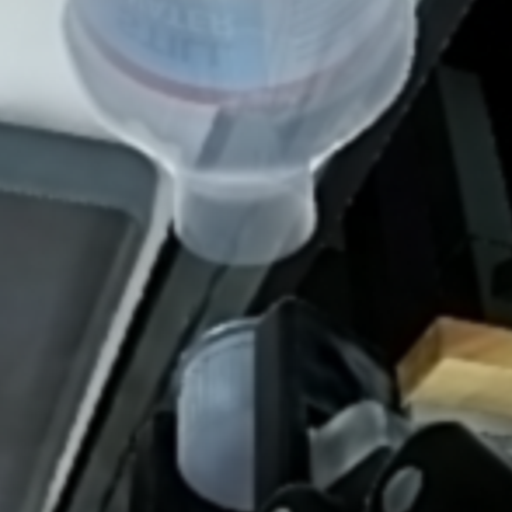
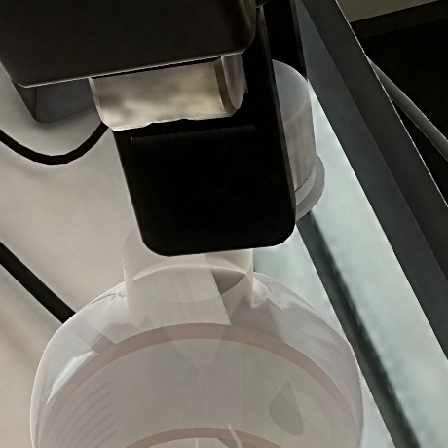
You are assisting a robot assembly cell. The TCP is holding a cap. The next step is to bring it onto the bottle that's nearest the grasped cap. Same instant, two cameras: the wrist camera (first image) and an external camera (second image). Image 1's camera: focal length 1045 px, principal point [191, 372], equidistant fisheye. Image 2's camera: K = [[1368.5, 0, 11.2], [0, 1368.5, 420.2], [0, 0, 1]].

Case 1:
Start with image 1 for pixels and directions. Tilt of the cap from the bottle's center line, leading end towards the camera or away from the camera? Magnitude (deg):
away, 13 degrees

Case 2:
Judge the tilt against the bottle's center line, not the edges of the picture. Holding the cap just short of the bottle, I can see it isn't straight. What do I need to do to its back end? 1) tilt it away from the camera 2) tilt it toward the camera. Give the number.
1

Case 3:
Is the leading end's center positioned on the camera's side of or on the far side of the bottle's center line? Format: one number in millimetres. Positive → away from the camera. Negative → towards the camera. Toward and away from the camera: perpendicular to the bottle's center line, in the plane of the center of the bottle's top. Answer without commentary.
11.1

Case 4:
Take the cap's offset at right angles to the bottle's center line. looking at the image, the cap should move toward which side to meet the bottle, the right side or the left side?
the left side

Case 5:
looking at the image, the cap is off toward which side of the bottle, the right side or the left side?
the right side
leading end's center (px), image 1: [261, 381]
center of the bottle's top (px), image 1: [243, 166]
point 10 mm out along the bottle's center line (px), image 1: [244, 212]
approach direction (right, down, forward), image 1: [0.01, -0.86, 0.52]
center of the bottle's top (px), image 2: [189, 297]
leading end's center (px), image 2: [234, 191]
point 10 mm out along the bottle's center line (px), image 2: [187, 260]
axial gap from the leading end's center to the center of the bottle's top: 34.6 mm
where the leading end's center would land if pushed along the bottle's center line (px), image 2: [235, 331]
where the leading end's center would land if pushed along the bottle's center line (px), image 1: [255, 209]

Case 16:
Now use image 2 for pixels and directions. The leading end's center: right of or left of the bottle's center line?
right

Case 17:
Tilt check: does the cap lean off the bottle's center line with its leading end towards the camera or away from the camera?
towards

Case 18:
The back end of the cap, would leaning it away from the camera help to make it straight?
No
